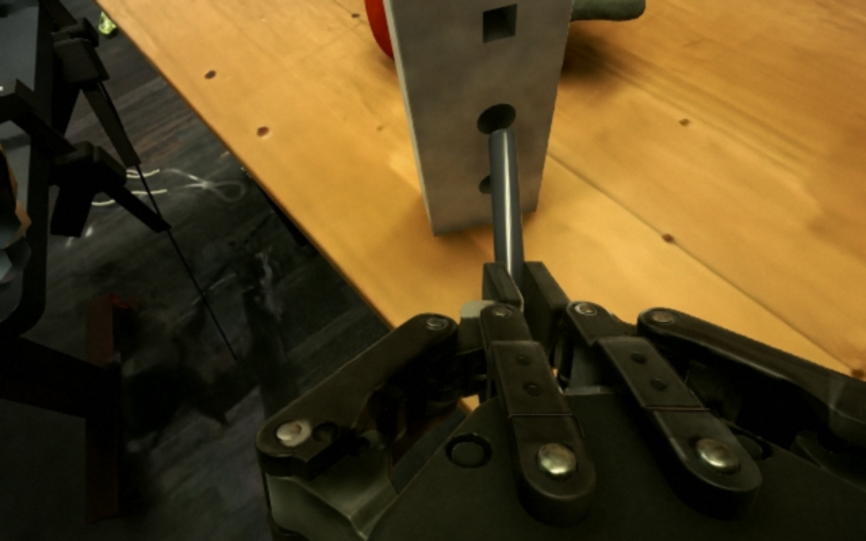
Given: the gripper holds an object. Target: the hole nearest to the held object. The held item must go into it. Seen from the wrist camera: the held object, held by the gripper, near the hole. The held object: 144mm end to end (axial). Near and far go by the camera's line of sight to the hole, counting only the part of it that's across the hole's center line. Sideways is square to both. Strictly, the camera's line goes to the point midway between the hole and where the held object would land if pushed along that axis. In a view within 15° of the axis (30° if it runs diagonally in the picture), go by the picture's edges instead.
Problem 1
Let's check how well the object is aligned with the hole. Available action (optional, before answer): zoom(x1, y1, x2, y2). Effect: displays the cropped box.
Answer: zoom(430, 50, 600, 220)
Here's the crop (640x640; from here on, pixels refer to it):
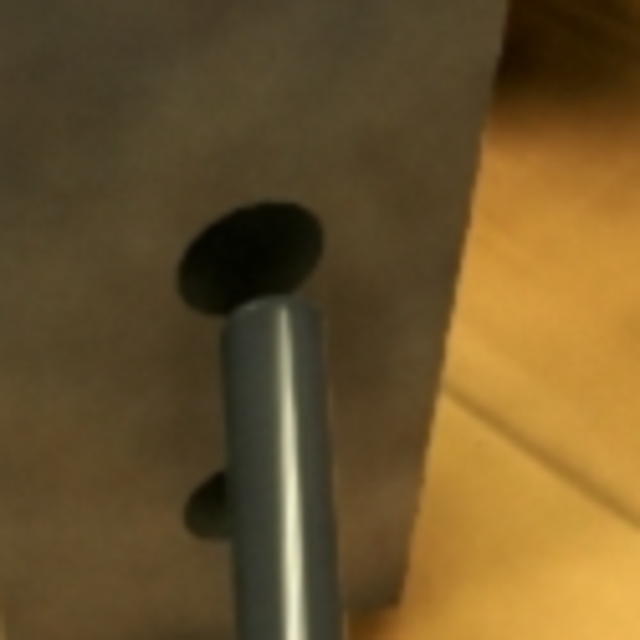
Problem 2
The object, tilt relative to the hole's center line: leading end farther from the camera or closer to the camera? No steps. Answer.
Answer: closer
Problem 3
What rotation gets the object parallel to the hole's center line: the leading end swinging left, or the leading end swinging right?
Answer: left
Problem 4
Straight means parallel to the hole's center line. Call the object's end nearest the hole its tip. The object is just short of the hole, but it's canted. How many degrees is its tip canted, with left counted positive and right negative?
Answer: -16°
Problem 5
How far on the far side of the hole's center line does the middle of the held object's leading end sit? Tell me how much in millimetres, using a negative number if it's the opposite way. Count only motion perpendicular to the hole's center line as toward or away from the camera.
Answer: -3.6
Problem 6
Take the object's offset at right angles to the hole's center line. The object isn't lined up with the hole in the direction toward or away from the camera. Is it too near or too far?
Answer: Too near
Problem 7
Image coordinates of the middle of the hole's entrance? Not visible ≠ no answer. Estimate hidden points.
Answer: (250, 261)
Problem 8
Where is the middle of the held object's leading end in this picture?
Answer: (272, 314)
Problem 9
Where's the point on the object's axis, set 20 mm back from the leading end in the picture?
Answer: (283, 483)
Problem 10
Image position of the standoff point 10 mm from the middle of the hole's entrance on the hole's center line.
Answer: (276, 325)
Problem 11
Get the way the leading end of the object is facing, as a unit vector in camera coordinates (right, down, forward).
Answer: [-0.02, -0.97, 0.25]
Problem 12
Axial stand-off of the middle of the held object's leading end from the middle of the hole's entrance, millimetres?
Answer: 11.3 mm
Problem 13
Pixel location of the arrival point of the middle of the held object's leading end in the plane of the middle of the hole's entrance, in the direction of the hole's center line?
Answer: (241, 240)
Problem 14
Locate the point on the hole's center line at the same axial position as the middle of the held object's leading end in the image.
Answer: (280, 334)
